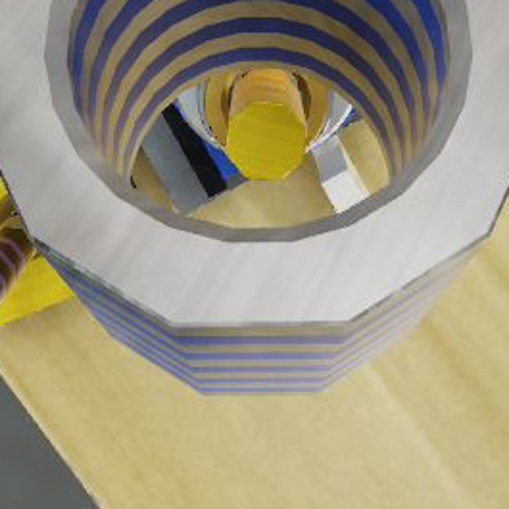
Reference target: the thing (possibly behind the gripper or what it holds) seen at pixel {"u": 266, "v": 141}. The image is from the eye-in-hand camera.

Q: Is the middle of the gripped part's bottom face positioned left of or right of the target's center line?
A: Left

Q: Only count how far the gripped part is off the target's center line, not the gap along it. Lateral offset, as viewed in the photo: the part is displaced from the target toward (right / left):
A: Left

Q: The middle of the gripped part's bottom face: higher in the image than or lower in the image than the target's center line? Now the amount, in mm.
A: Lower, 1.9 mm

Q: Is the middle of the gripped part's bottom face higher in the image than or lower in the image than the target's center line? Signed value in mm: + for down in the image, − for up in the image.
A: 1.9

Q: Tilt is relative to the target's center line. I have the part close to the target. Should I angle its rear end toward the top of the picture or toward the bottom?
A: Bottom

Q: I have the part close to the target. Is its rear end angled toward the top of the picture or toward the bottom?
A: Top

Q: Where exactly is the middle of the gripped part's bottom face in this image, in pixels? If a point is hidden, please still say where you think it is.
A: x=259, y=191

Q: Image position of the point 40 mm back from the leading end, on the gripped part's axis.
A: x=258, y=50

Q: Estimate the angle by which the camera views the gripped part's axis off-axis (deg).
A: 17.1°

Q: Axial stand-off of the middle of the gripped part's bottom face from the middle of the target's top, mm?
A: Unclear from nearly end-on: roughly 9 to 24 mm. A look from the side would settle it.

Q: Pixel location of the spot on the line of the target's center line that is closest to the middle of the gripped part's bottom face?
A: x=266, y=176

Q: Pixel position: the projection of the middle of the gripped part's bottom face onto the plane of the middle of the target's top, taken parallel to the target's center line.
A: x=260, y=154
